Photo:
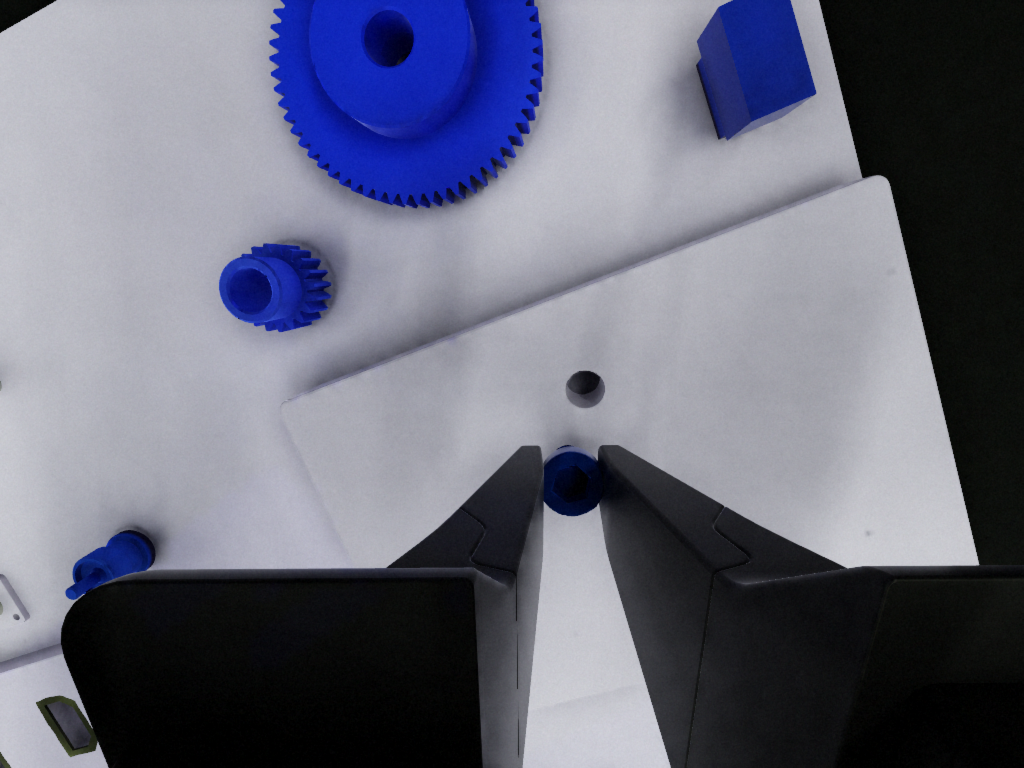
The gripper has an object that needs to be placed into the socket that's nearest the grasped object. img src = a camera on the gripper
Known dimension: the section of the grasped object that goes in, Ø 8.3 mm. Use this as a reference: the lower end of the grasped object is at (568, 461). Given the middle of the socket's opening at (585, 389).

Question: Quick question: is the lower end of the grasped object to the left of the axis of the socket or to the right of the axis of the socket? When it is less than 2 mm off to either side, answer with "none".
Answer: Left
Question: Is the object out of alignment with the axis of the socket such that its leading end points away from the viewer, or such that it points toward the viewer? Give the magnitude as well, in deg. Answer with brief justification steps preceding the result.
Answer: Leading end at (568, 461)
20 mm back along its center line: (571, 476)
If it were straight, that would be at (569, 496)
The difference has a component of 18.2 px toward the viewer
At about 4.47 px/mm, that's 18.2 / 4.47 = 4.1 mm
Its rear end leans asin(4.1 / 20) = 12° that way, so its leading end points away from the viewer
Answer: Away, 12°
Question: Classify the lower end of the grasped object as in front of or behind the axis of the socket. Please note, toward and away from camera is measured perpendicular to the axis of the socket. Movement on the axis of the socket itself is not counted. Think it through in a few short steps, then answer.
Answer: Leading end at (568, 461), socket at (585, 389)
Gap along the axis ≈ 1.4 mm
Pushed straight in, it lands at (567, 459)
Its miss has a component of 67.6 px away from the viewer
Scale that way ≈ 3.91 px/mm
Offset = 67.6 / 3.91 = 17.3 mm
Answer: Behind
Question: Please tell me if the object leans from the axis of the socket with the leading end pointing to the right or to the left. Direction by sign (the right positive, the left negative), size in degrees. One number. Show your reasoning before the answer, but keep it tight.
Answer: Leading end at (568, 461)
20 mm back along its center line: (571, 476)
If it were straight, that would be at (569, 496)
The difference has a component of 3.7 px to the right
At about 4.81 px/mm, that's 3.7 / 4.81 = 0.8 mm
Its rear end leans asin(0.8 / 20) = 2° that way, so its leading end points to the left
Answer: -2
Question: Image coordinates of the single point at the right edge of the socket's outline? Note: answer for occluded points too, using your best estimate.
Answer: (604, 387)
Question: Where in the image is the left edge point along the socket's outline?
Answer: (566, 391)
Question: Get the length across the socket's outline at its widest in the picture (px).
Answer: 38 px
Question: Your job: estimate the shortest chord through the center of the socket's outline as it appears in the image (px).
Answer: 37 px
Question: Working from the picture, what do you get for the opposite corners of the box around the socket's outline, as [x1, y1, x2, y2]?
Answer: [566, 370, 604, 407]
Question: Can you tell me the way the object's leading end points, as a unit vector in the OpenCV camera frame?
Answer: [0.07, -0.01, 1.00]
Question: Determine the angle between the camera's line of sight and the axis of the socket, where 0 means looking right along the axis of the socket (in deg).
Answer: 14°
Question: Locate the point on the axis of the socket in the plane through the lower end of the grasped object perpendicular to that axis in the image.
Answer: (585, 390)
